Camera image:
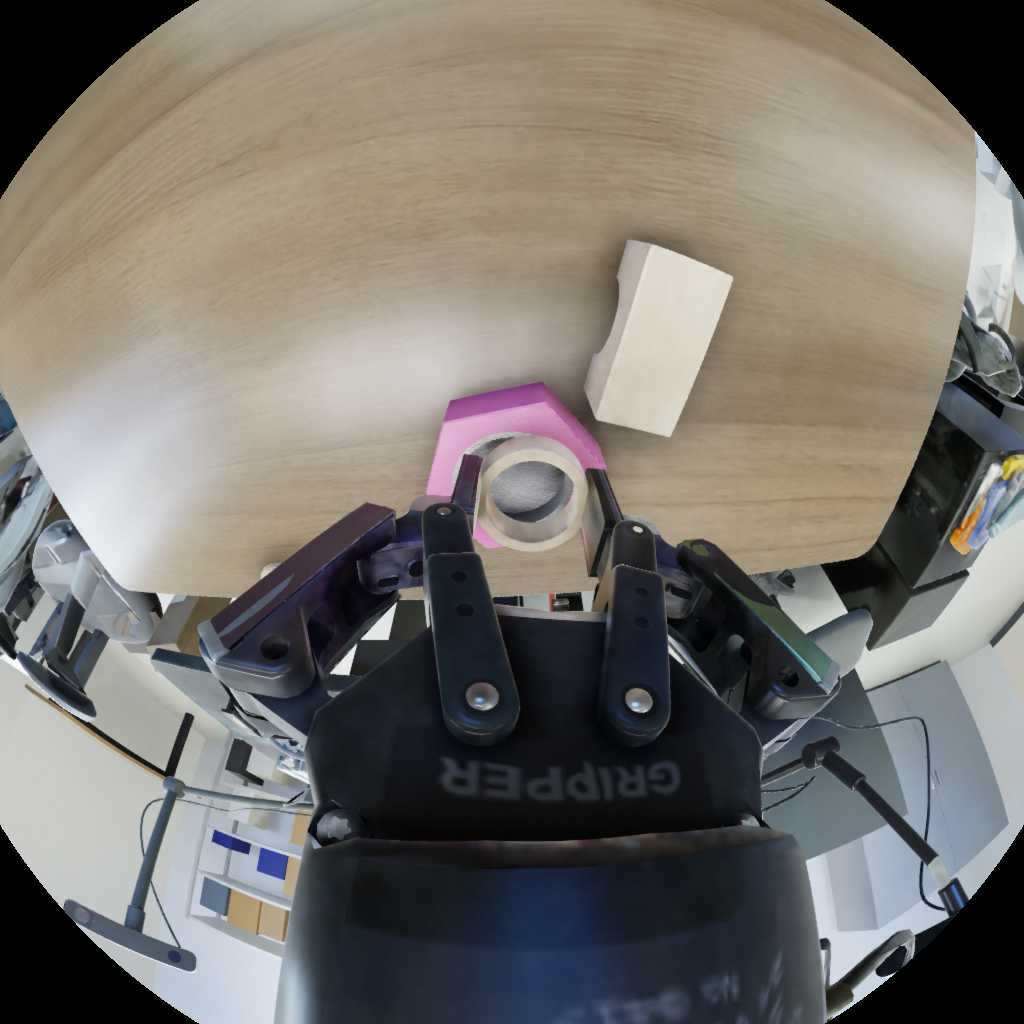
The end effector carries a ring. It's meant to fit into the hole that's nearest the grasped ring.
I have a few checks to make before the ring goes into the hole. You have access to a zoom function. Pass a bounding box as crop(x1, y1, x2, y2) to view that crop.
crop(410, 340, 680, 610)
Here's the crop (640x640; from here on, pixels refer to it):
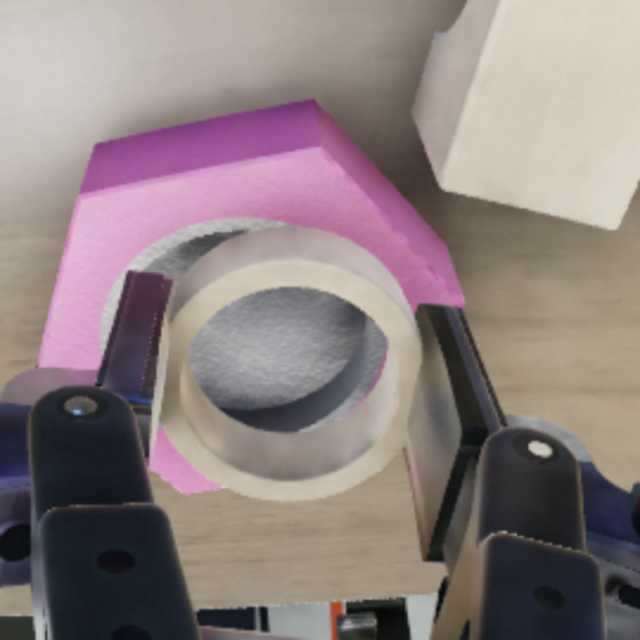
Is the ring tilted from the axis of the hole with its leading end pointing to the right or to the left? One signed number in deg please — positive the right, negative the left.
0
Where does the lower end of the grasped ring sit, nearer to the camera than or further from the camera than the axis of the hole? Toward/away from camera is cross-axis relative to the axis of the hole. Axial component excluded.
nearer
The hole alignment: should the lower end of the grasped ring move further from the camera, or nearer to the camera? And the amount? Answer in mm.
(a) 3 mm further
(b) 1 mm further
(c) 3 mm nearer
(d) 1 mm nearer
a
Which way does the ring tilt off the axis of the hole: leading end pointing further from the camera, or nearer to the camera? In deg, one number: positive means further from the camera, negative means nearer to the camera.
10
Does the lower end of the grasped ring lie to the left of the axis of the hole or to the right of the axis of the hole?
right
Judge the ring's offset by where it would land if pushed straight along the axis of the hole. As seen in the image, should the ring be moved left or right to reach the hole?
Left
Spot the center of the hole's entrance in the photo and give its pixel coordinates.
(243, 343)
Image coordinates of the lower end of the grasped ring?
(287, 345)
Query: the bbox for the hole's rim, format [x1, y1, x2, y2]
[114, 231, 371, 440]
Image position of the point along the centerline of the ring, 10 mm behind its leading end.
(289, 374)
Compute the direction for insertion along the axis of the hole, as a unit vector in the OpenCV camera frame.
[0.01, -0.64, 0.77]
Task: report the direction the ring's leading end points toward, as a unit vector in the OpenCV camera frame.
[0.02, -0.49, 0.87]
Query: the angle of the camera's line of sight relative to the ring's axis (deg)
26°
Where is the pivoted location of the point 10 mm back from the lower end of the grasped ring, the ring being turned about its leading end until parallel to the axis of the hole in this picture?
(289, 383)
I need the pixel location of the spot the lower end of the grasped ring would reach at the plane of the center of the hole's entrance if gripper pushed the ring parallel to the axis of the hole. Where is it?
(286, 326)
